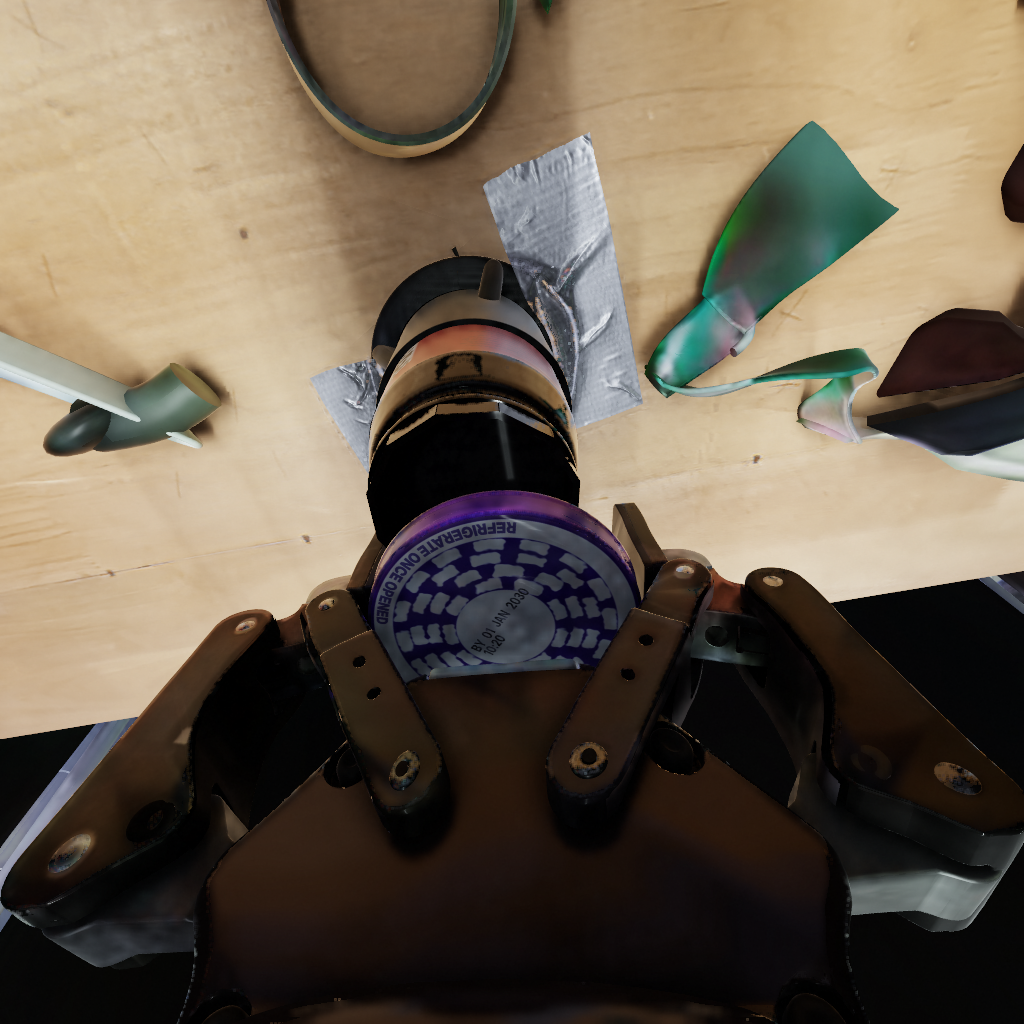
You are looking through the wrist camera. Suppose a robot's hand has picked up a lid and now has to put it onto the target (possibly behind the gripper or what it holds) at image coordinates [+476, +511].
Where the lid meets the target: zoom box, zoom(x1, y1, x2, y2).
zoom(370, 280, 900, 810)
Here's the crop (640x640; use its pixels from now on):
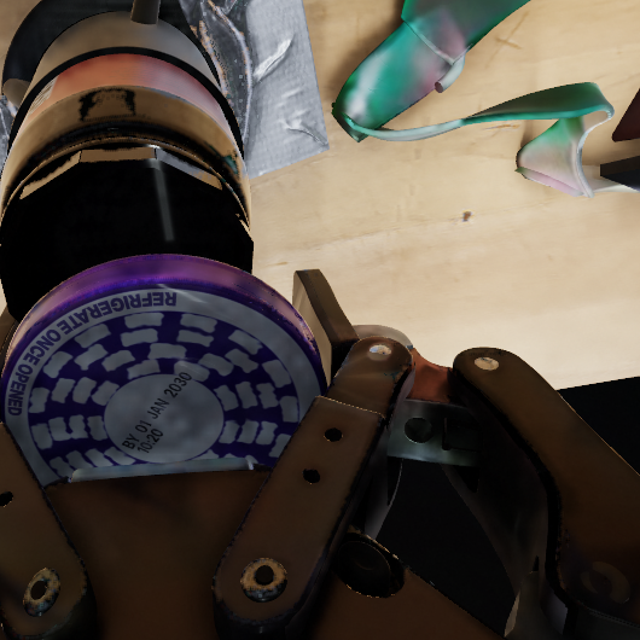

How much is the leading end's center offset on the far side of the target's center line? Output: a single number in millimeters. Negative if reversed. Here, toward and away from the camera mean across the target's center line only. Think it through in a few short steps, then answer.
Leading end at [164, 394], target at [128, 279]
Gap along the axis ≈ 22.8 mm
Pushed straight on, it lands at [159, 326]
Its miss has a component of 47.8 px further from the camera
Scale that way ≈ 3.35 px/mm
Offset = 47.8 / 3.35 = 14.3 mm
So: 14.3

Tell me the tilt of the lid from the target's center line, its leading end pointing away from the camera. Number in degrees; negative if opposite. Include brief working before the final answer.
If it were straight, the lid would be seen about 46° from end-on
It's seen about 41° from end-on
Its tail end leans 46 - 41 = 5° nearer to the camera, so its leading end points further from the camera
So: 5

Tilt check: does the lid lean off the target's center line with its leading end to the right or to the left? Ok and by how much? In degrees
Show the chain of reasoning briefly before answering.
Leading end at [164, 394]
10 mm back along its center line: [163, 428]
If it were straight, that would be at [166, 431]
The difference has a component of 2.8 px to the left
At about 5.08 px/mm, that's 2.8 / 5.08 = 0.6 mm
Its tail end leans asin(0.6 / 10) = 3° that way, so its leading end points to the right
So: right, 3°
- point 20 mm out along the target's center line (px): [128, 335]
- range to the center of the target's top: 12.5 cm
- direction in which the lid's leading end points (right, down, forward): [-0.01, -0.48, 0.88]
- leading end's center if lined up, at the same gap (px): [128, 344]
